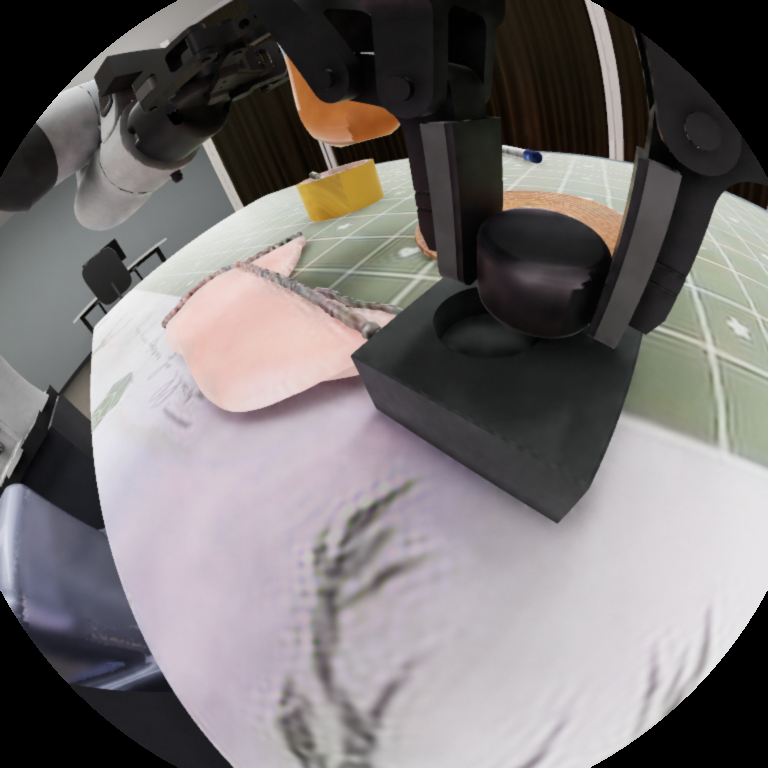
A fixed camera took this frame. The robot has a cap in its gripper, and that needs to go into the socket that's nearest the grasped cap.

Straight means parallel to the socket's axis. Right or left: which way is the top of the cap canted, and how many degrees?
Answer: Right, 5.9 degrees

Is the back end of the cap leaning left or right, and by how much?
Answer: Right, 5.9°

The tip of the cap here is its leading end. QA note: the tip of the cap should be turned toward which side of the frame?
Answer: Right

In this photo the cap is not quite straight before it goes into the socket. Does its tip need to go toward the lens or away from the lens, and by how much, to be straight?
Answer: Toward the lens, 6.9°

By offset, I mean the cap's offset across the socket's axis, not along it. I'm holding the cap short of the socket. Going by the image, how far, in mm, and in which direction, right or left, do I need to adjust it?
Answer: 12.2 mm, left
